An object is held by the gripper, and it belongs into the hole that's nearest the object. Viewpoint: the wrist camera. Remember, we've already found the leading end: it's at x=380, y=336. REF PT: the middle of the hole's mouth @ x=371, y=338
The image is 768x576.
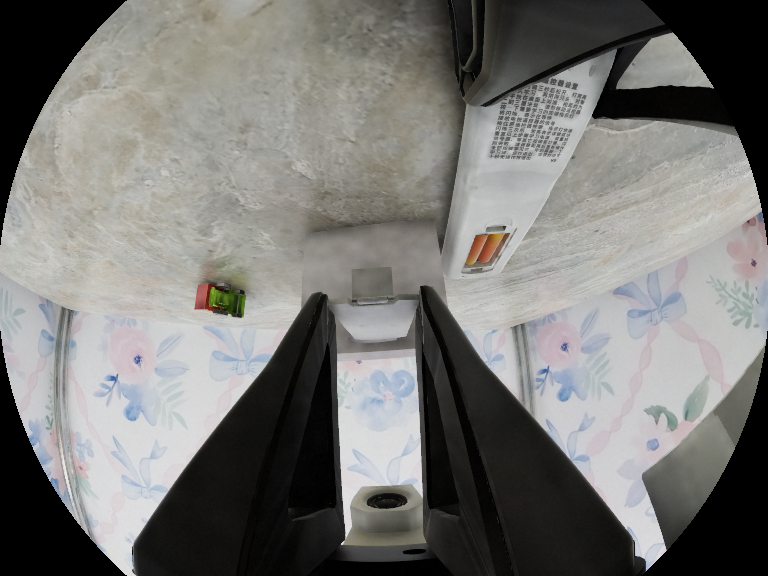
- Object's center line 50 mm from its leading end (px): x=374, y=309
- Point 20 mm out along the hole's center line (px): x=364, y=333
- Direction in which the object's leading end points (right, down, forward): [0.02, 0.34, 0.94]
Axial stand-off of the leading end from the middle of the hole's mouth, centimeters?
Can't tell exactly from nearly end-on: roughly 1.10 to 2.60 cm. A look from the side would settle it.
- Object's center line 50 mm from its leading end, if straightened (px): x=358, y=313
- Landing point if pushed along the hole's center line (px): x=383, y=340
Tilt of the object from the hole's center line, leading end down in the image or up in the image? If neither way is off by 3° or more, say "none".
none
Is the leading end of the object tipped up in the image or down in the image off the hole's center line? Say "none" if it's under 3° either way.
none
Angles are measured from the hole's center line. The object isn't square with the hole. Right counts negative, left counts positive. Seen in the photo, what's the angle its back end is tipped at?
-6°
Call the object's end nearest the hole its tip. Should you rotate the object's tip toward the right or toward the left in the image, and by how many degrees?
Toward the right, 6°
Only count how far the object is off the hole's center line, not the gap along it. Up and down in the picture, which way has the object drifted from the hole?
Down
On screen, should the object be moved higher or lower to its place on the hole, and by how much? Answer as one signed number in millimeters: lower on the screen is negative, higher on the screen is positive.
+0.9 mm
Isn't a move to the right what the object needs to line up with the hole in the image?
No
